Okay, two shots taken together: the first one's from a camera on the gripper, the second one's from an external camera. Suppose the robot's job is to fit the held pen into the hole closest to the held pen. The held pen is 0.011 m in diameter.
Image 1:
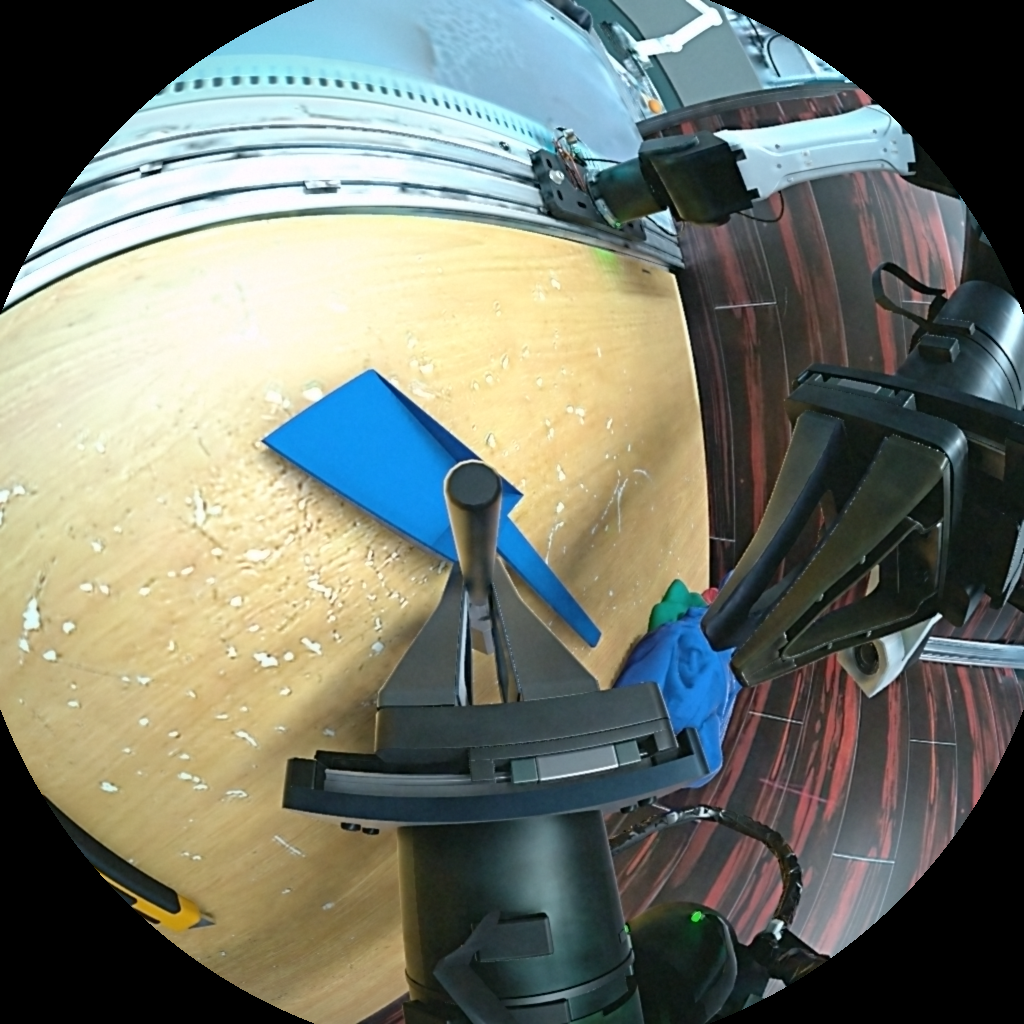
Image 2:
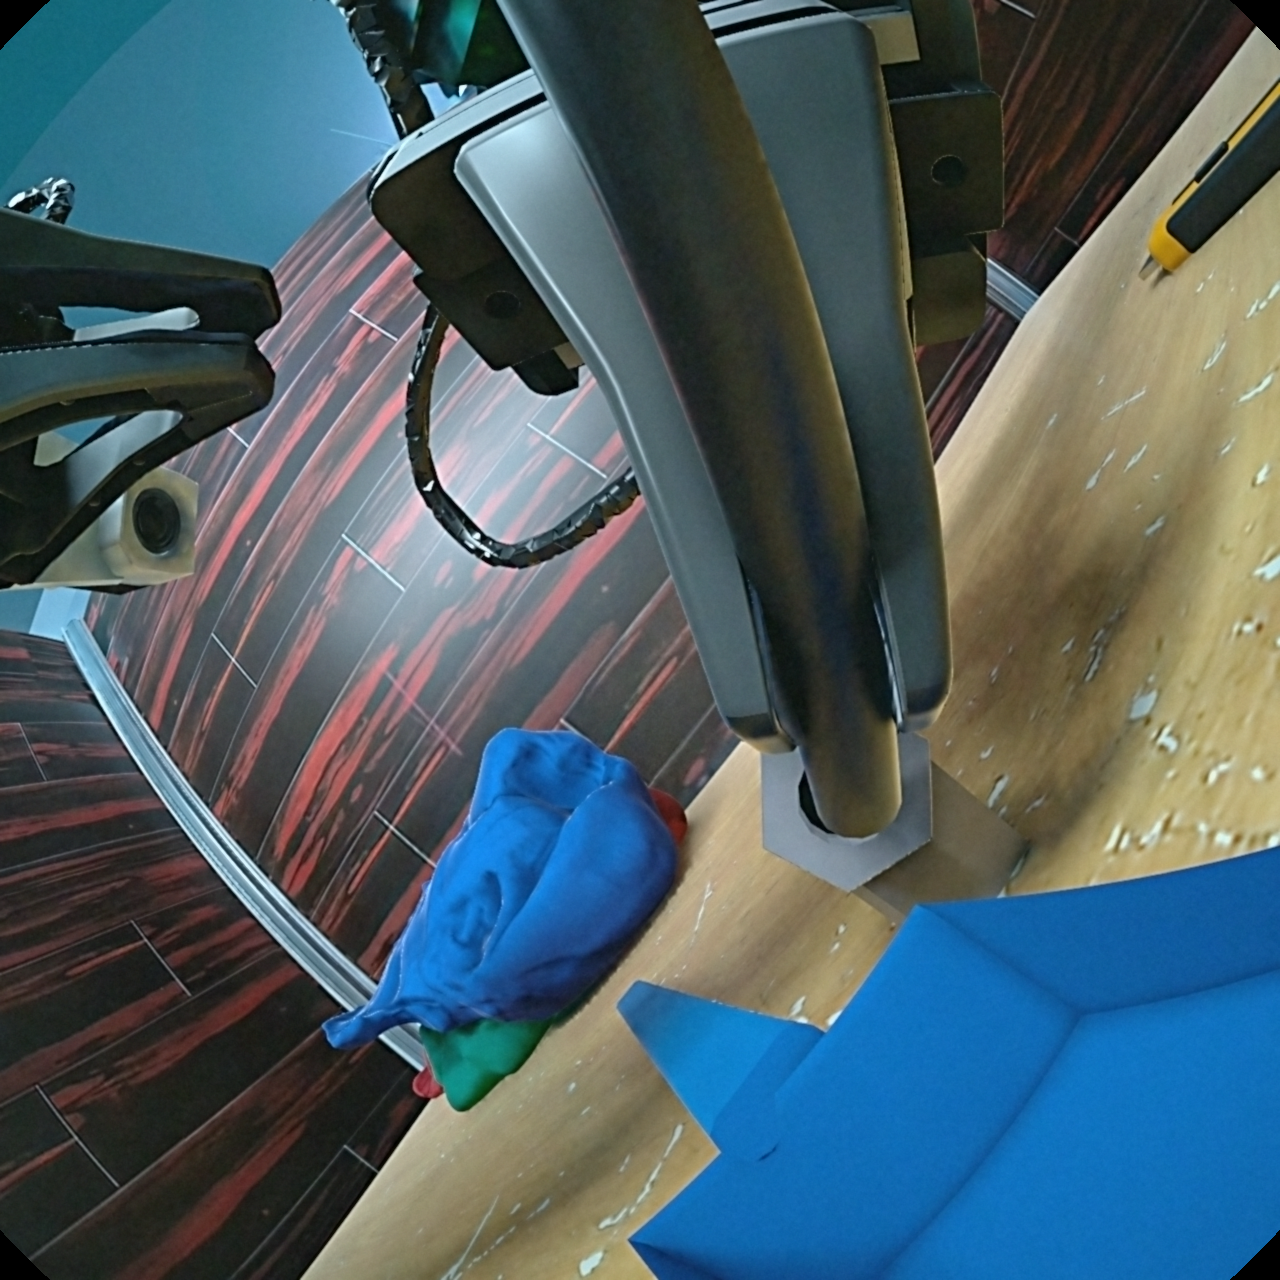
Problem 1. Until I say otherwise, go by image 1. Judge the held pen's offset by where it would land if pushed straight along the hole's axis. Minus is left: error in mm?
-0.8 mm
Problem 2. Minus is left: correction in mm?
0.8 mm
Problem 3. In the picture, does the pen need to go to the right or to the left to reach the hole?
It needs to go to the right.
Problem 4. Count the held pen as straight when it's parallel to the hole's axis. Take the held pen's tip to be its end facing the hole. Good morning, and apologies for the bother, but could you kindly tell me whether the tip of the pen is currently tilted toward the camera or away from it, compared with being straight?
Away
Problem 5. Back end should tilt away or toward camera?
away
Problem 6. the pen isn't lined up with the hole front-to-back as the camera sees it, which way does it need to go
forward, toward the camera
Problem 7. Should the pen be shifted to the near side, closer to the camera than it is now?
Yes
